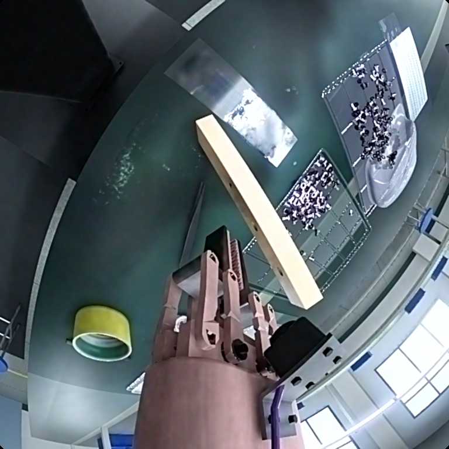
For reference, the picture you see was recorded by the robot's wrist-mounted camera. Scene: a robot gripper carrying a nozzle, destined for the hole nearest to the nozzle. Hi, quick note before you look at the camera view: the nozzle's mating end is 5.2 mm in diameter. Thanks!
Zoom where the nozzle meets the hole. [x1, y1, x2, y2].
[190, 180, 290, 280]
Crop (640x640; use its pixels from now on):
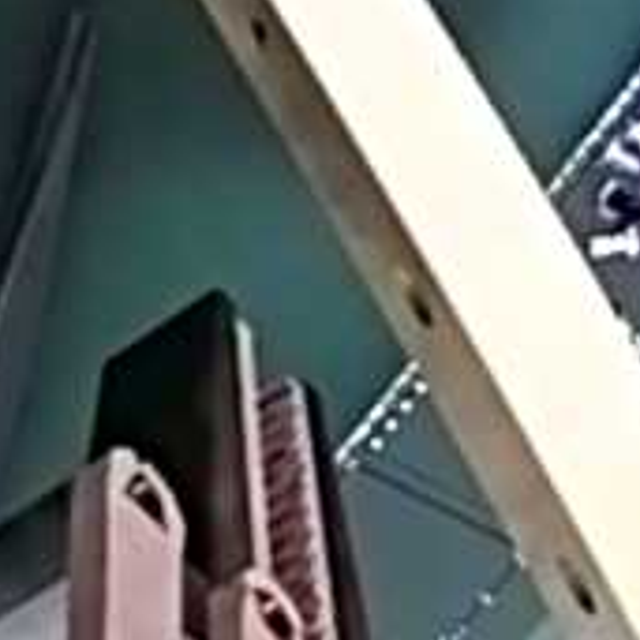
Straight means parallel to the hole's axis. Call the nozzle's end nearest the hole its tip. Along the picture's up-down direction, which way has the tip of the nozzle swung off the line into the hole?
Downward
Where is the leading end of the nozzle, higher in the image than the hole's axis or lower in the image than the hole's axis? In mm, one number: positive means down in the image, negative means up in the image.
+0.3
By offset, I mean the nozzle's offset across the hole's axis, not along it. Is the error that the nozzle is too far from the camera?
Yes
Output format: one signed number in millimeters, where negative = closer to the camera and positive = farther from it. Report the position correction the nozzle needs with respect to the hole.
-6.8
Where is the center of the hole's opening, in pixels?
(414, 298)
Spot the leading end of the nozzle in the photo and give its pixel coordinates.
(254, 386)
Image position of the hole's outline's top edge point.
(397, 266)
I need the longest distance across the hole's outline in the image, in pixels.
70
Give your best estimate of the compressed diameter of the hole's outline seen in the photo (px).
17
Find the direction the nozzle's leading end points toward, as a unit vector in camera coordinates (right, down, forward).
[0.94, -0.33, 0.03]
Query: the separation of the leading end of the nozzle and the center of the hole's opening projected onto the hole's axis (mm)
23.7
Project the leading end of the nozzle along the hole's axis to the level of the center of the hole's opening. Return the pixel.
(404, 305)
